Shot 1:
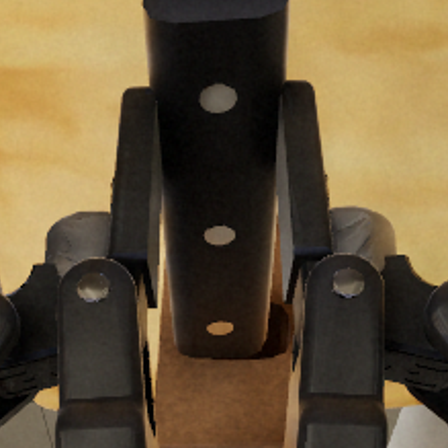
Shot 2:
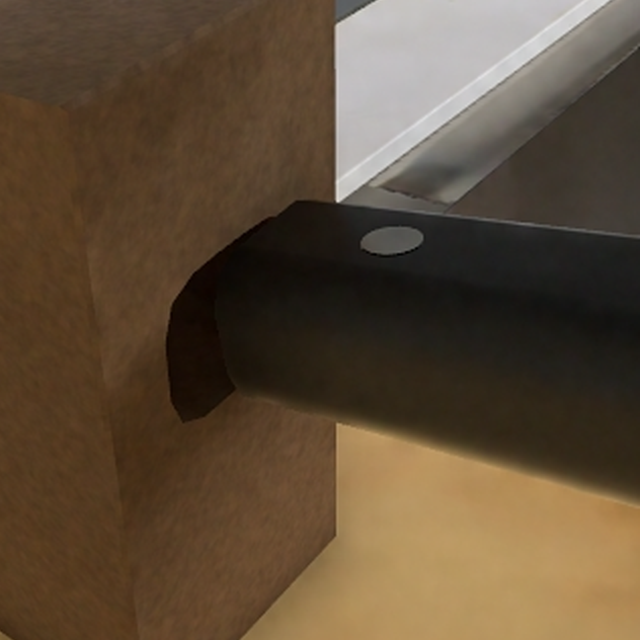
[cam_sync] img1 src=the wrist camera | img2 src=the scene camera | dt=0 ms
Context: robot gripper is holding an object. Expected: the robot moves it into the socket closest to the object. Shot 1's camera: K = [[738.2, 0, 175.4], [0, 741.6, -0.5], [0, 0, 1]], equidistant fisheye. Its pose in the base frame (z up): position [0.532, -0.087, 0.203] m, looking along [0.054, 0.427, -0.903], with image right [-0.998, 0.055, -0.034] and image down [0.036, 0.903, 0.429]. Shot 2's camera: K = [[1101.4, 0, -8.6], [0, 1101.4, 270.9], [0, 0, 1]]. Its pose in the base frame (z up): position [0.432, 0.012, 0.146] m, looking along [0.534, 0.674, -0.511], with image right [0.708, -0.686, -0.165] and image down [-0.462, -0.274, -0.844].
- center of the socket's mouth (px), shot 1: (241, 330)
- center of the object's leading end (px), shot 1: (220, 328)
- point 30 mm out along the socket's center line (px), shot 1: (241, 259)
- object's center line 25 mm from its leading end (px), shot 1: (218, 281)
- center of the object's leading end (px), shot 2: (274, 294)
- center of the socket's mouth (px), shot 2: (236, 316)
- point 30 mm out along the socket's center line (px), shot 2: (465, 399)
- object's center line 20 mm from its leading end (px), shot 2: (419, 321)
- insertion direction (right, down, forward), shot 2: [-0.69, -0.27, 0.67]
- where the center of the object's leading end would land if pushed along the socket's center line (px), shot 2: (264, 290)
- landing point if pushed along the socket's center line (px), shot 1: (220, 331)
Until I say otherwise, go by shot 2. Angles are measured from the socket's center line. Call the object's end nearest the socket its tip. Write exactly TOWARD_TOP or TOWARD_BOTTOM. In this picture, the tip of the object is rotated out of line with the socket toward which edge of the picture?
TOWARD_BOTTOM
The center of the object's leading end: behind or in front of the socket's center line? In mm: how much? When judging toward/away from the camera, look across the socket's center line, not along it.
4 mm behind
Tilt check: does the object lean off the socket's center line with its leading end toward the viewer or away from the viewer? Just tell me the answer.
away
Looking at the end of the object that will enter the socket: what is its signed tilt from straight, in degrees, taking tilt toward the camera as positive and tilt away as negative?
-6°
